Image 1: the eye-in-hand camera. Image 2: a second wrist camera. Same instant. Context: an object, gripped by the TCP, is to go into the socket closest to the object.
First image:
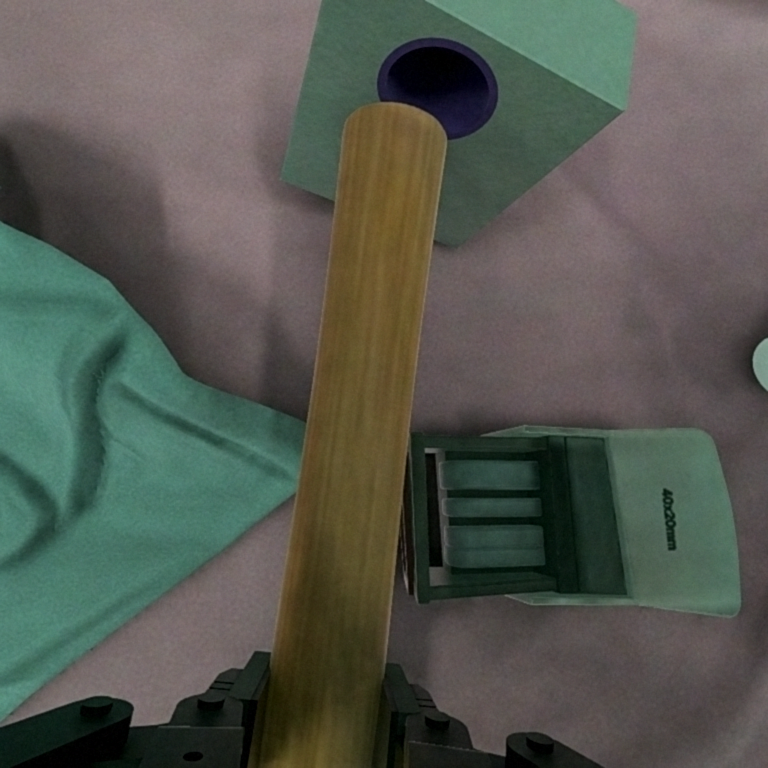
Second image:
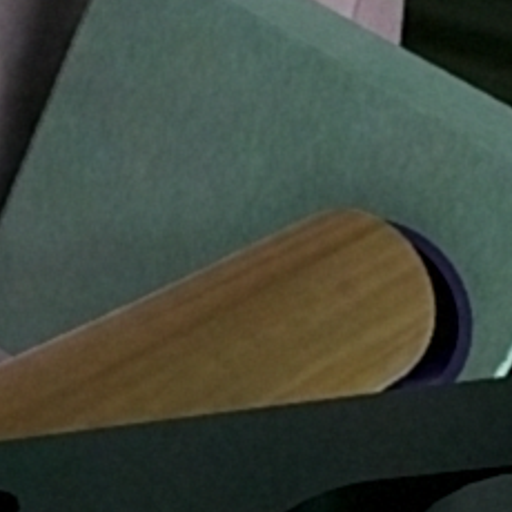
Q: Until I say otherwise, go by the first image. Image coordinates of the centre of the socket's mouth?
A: [436, 95]

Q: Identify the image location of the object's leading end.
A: [396, 131]

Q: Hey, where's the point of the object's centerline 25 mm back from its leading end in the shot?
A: [383, 226]

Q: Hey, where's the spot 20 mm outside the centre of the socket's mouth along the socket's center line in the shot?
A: [422, 159]

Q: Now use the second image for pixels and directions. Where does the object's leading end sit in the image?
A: [358, 293]

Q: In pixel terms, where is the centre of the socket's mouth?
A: [373, 317]

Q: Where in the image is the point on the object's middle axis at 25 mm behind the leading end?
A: [265, 347]

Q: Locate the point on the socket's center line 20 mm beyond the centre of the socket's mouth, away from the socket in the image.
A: [331, 355]

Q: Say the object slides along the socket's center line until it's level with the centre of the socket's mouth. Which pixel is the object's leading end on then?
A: [387, 269]

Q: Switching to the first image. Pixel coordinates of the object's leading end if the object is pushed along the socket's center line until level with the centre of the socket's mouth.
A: [406, 86]

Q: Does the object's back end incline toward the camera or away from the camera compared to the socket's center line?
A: away

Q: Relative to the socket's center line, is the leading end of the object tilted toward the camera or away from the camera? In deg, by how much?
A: 10° toward

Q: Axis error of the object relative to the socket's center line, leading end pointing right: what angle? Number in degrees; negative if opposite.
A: -5

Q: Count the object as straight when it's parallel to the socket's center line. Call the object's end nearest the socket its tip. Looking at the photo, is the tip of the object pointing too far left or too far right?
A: It's pointing too far left.
